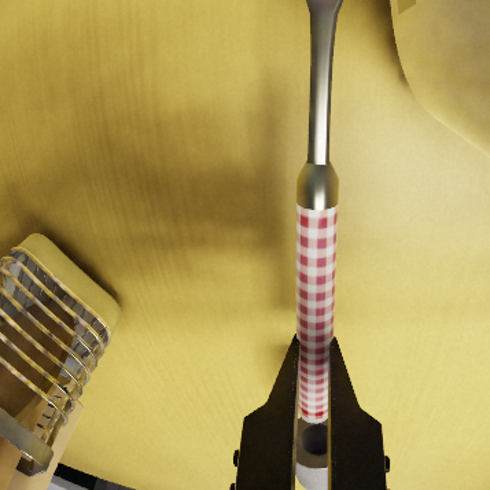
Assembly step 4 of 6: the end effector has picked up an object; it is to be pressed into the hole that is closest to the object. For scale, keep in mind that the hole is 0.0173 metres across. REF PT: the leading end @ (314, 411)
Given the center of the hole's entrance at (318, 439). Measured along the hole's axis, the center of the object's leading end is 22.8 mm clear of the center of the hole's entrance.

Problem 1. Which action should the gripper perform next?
Tilt the object's tail end 4° left, pivoting on its leading end. Shift the object 3.0 mm towards the camera. Then guide it straight in.
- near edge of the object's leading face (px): (316, 424)
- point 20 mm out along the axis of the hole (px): (315, 420)
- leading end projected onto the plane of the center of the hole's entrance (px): (318, 434)
